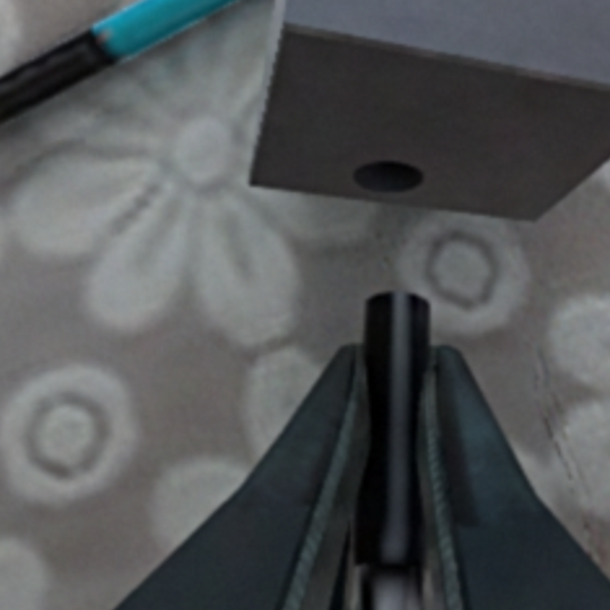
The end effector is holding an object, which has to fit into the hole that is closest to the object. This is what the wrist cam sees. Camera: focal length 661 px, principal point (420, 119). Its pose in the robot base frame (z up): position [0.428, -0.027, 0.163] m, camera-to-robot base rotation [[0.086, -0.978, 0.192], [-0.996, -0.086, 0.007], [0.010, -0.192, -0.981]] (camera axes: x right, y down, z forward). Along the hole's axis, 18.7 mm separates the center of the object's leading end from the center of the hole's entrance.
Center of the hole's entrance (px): (388, 177)
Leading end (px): (397, 306)
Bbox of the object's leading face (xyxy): [363, 291, 430, 320]
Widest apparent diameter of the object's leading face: 68 px
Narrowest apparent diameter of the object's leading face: 29 px
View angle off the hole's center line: 64°
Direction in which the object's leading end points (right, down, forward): [0.00, -0.76, 0.64]
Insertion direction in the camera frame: [0.00, -0.86, 0.52]
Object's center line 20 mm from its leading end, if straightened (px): (394, 454)
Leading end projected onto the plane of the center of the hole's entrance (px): (398, 192)
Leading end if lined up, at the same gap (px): (385, 295)

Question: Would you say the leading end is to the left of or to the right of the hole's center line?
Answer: Right

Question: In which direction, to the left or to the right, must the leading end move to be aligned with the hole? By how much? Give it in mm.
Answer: 1.7 mm left

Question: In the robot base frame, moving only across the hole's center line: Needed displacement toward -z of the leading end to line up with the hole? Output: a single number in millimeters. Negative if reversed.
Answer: -5.2

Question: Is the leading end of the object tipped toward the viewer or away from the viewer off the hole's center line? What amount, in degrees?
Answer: 9° away

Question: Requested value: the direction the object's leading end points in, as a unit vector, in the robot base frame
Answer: [0.87, 0.07, -0.49]

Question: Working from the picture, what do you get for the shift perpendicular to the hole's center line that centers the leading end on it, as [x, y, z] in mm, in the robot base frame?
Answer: [1.8, 1.7, 5.2]

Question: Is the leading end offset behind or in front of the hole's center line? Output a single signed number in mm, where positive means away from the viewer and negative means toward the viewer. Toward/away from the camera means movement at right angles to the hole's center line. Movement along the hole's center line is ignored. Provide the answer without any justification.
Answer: 5.5

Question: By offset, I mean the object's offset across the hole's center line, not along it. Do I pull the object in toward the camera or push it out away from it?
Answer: Pull it in toward the camera, 5.5 mm.

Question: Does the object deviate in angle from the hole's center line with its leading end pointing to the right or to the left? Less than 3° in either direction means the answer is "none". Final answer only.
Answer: none

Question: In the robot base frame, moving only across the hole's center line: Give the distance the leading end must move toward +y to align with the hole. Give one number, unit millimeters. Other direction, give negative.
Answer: 1.7
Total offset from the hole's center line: 5.8 mm
